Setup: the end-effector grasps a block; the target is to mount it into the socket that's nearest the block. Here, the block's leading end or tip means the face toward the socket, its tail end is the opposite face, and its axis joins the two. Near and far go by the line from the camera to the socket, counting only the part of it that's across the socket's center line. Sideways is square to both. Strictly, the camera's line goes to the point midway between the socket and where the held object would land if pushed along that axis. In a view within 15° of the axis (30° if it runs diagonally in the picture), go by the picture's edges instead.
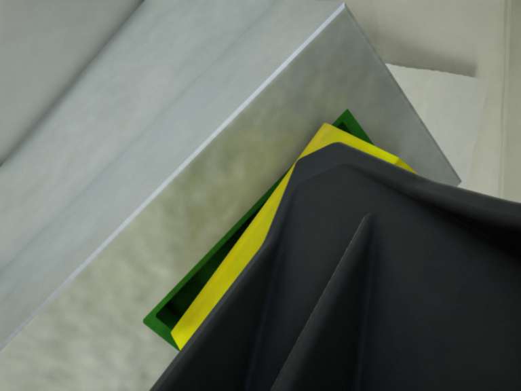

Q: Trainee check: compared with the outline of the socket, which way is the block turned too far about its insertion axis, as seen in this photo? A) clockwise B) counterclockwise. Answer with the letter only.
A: B

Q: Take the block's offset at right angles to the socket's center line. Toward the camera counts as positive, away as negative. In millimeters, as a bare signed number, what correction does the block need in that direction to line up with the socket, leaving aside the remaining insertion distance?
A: -2.0

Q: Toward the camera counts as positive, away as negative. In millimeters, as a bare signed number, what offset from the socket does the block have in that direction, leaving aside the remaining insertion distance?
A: 2.0
